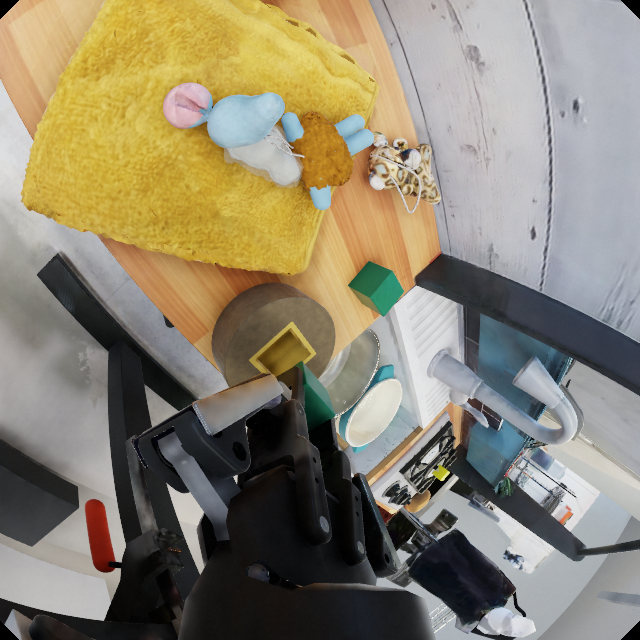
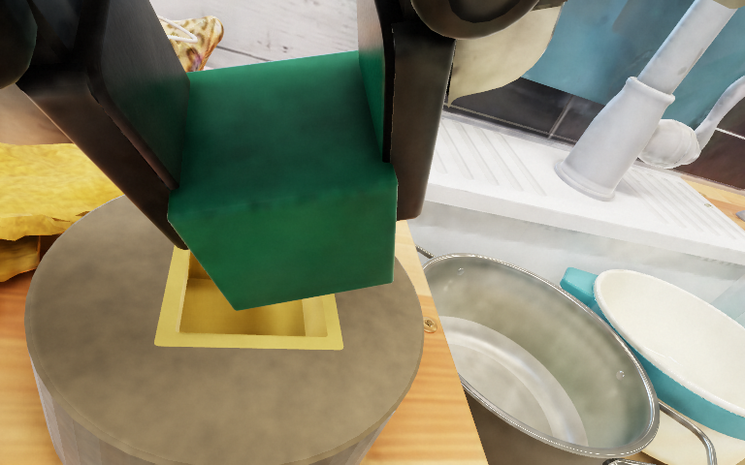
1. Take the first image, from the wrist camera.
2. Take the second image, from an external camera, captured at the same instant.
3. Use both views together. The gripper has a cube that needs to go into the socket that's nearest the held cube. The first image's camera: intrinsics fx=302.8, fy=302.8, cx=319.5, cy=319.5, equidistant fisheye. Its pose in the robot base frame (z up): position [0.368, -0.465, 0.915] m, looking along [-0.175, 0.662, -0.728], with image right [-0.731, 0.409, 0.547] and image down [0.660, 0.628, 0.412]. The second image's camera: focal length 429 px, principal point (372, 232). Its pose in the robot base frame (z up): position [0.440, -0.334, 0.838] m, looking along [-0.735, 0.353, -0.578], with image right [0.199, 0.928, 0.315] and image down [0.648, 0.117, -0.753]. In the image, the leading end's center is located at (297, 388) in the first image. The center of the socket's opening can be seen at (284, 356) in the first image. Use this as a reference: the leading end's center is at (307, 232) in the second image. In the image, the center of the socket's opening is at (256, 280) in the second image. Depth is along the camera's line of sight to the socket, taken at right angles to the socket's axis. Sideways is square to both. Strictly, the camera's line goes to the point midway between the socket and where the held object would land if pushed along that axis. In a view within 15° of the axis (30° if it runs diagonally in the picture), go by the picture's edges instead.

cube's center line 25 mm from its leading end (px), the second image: (282, 142)
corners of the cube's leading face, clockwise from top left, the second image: (232, 187), (366, 167), (394, 284), (234, 312)
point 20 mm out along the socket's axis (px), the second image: (270, 216)
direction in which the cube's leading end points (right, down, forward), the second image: [0.02, 0.54, 0.84]
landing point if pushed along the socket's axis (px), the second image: (284, 308)
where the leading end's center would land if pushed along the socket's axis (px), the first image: (280, 369)
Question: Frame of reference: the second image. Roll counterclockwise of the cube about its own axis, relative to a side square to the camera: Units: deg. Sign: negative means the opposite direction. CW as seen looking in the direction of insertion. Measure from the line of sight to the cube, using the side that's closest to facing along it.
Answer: -7
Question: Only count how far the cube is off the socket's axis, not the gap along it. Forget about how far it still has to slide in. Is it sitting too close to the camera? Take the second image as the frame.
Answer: Yes
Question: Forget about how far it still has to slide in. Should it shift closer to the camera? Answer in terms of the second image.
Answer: No
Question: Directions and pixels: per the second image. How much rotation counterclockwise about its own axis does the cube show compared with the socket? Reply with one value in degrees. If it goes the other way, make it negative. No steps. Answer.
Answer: 2
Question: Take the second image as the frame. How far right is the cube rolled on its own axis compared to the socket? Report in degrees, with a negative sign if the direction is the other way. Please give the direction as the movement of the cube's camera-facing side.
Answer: 2
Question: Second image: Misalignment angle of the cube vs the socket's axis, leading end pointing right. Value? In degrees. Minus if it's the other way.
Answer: 18
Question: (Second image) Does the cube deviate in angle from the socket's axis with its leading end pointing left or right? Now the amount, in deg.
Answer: right, 18°
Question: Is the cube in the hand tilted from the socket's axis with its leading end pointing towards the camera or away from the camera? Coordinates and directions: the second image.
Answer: away
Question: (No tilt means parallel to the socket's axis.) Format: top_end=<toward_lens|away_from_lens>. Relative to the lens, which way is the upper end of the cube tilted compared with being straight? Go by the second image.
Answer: top_end=toward_lens
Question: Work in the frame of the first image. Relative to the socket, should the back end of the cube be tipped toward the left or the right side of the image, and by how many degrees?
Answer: Toward the right side, 15 degrees
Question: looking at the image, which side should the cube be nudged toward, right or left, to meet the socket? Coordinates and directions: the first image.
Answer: right
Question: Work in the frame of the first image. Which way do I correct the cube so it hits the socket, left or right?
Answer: right
